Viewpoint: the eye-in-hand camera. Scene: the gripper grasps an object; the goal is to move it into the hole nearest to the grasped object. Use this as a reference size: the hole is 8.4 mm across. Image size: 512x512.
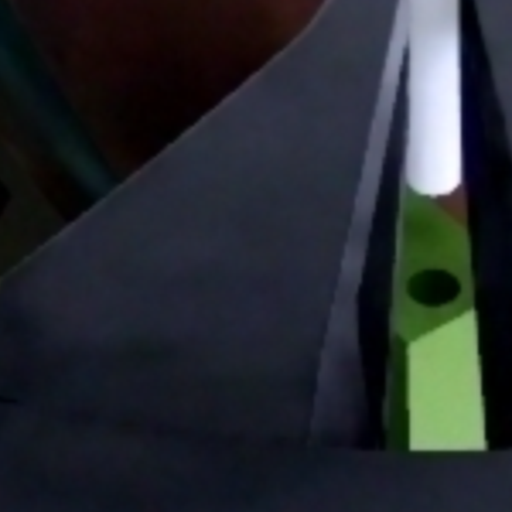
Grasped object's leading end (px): (433, 178)
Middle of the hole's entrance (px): (433, 287)
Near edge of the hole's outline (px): (433, 306)
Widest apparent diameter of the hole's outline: 55 px
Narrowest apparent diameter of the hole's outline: 38 px
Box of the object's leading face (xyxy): [407, 161, 460, 195]
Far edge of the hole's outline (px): (433, 268)
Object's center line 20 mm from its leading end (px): (434, 72)
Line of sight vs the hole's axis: 41 degrees
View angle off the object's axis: 47 degrees
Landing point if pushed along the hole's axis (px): (432, 280)
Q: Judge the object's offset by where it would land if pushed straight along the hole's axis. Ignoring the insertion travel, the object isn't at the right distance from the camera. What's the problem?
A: It's too far from the camera.
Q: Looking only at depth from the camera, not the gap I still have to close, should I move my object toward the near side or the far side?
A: Toward the near side.
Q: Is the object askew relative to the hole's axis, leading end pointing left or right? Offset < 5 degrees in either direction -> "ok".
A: ok
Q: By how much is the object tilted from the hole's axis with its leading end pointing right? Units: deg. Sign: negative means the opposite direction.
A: 0
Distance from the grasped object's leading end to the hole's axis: 1.6 mm
